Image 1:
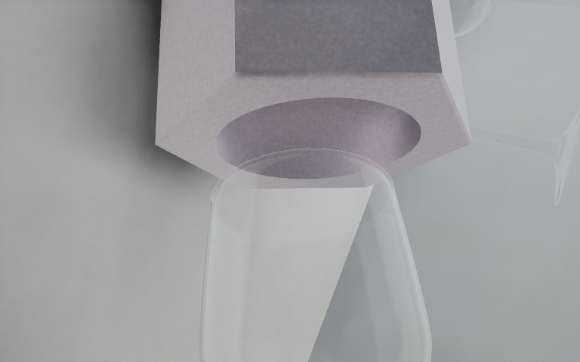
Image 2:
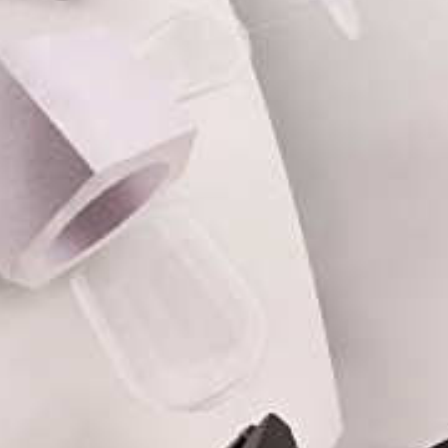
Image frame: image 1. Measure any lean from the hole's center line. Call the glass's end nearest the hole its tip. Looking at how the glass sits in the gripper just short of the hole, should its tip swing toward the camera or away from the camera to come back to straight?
Its tip should swing 13° toward the camera.
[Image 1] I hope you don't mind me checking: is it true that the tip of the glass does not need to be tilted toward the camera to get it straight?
No
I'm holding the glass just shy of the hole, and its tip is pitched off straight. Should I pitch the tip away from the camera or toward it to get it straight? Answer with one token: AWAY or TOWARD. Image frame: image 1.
TOWARD
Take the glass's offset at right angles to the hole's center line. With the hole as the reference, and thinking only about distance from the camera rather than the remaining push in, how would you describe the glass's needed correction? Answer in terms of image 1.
Closer to the camera
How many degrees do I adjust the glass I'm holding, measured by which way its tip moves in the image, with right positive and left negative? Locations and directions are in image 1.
2°
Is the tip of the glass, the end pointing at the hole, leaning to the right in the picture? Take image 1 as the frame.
No
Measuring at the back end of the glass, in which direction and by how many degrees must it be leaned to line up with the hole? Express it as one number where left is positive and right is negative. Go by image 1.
+2°
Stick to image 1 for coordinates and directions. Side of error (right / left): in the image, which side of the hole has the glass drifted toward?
Left
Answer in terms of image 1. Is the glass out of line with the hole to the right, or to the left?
left
